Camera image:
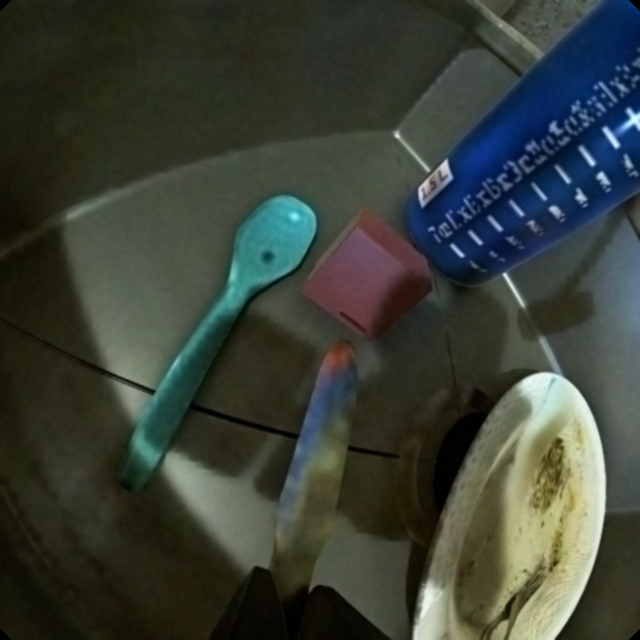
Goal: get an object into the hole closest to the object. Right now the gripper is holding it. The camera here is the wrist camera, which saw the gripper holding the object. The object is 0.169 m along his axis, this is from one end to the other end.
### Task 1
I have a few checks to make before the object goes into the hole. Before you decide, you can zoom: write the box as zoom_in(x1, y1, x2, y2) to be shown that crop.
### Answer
zoom_in(260, 270, 460, 470)
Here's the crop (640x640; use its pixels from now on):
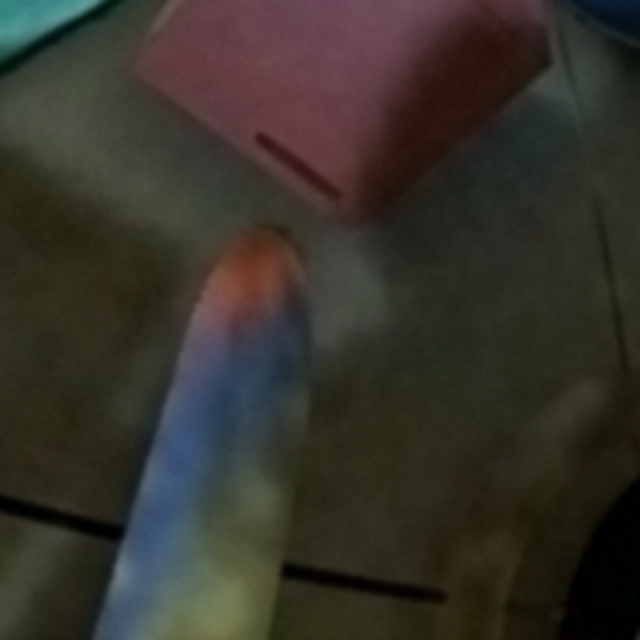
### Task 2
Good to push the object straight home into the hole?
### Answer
No. Move the object 2.8 mm to the near side. Then push it straight in.
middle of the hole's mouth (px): (298, 167)
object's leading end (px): (279, 237)
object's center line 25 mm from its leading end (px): (247, 374)
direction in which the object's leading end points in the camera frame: [0.21, -0.57, 0.79]
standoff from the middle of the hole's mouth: 12.7 mm
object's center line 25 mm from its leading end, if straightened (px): (243, 373)
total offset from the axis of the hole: 2.8 mm
